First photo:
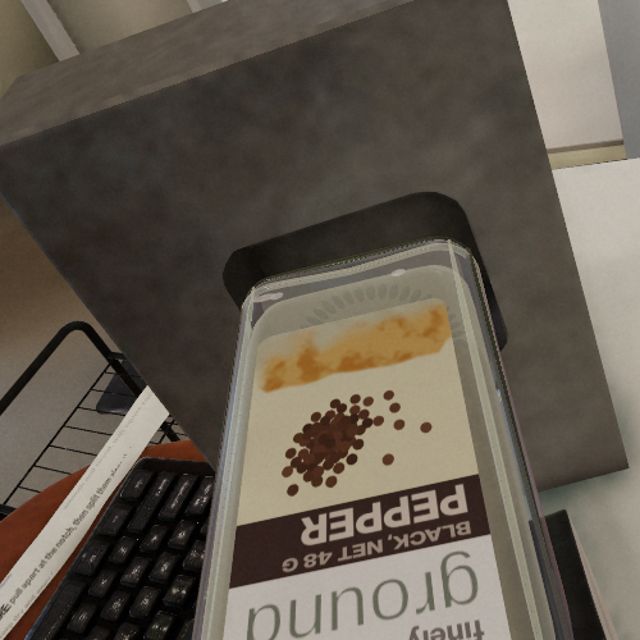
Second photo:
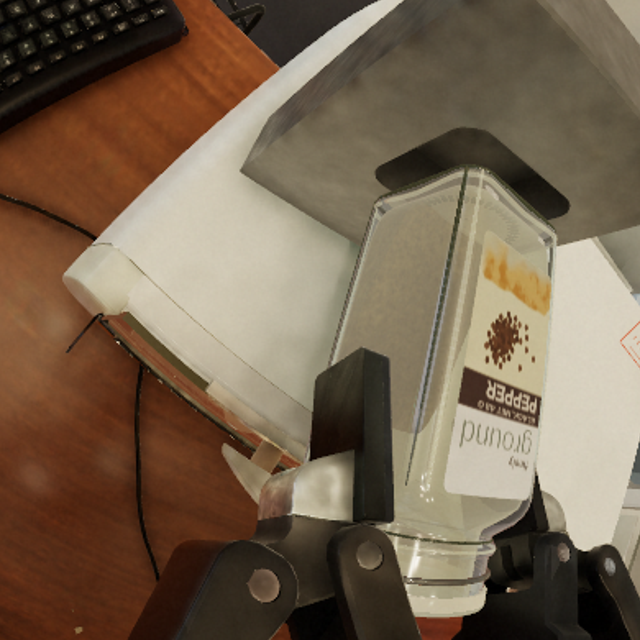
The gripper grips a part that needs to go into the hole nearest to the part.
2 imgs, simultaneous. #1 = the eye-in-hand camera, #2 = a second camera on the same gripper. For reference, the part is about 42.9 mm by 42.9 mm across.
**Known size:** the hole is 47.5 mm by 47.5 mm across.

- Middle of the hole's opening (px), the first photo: [371, 310]
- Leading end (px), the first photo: [378, 338]
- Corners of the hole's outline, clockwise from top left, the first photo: [207, 258], [454, 179], [516, 355], [305, 415]
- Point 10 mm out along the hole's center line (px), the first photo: [374, 347]
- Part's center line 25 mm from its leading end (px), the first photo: [386, 445]
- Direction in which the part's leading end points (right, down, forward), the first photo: [-0.06, -0.51, 0.86]
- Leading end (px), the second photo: [466, 215]
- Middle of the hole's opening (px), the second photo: [470, 192]
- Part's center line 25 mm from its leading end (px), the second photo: [452, 293]
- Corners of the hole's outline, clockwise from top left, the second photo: [364, 173], [473, 118], [581, 210], [468, 242]
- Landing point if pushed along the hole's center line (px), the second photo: [471, 193]
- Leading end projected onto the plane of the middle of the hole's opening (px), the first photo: [376, 310]

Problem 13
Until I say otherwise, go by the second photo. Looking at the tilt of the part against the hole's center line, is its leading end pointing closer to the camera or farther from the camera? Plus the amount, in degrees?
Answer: 2° farther

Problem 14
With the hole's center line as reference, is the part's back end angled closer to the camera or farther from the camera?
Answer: Closer

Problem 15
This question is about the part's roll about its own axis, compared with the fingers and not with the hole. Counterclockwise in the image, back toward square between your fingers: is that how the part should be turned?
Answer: Yes

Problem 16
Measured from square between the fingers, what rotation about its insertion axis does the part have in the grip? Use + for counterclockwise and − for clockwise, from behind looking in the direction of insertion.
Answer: -7°

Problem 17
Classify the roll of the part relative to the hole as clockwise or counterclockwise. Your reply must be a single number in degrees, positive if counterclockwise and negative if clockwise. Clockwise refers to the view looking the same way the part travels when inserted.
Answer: -5

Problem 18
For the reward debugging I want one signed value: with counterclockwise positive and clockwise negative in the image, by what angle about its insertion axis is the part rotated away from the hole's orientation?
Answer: -5°

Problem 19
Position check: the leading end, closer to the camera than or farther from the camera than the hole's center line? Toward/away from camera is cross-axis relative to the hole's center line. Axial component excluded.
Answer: Farther

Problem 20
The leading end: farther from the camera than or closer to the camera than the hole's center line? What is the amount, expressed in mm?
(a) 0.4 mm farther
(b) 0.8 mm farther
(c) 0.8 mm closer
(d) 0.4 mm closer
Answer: b

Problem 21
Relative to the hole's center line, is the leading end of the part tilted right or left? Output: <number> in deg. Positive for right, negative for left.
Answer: -2

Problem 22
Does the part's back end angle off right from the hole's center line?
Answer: Yes

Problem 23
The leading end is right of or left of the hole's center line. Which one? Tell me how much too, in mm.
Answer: 0.4 mm right

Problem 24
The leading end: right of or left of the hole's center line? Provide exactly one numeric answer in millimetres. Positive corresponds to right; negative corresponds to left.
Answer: 0.4
